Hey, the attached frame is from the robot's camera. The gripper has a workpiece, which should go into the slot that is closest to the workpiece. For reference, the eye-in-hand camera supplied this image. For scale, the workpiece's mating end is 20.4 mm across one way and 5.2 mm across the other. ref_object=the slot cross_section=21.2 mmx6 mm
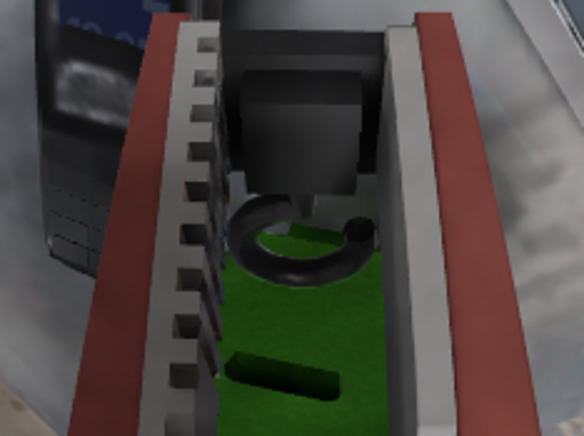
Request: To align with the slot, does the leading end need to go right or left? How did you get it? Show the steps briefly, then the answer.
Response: Leading end at (300, 282), slot at (283, 376)
Gap along the axis ≈ 29.1 mm
Pushed straight in, it lands at (302, 376)
Its miss has a component of 18.8 px right
Scale that way ≈ 5.85 px/mm
Offset = 18.8 / 5.85 = 3.2 mm
=> left
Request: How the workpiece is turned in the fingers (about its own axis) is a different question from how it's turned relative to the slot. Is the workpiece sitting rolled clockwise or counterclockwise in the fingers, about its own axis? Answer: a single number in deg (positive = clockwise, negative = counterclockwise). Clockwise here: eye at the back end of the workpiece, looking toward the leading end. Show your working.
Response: Across its leading end, its midline runs from (265, 281) to (335, 282)
Square in the fingers, that would run from (265, 282) to (335, 281)
So it's rolled about 2° clockwise
=> 2
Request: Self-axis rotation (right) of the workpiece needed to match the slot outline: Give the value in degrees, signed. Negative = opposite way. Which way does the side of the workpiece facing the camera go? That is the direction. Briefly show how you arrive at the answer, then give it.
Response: Across its leading end, its midline runs from (265, 281) to (335, 282)
Matched to the slot, that would run from (266, 274) to (334, 289)
So it's rolled about 13° right
=> -13
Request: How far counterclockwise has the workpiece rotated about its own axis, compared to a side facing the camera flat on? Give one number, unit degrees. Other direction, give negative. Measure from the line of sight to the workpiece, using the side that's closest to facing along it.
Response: -1
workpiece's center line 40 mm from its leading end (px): (302, 72)
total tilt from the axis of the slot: 2°
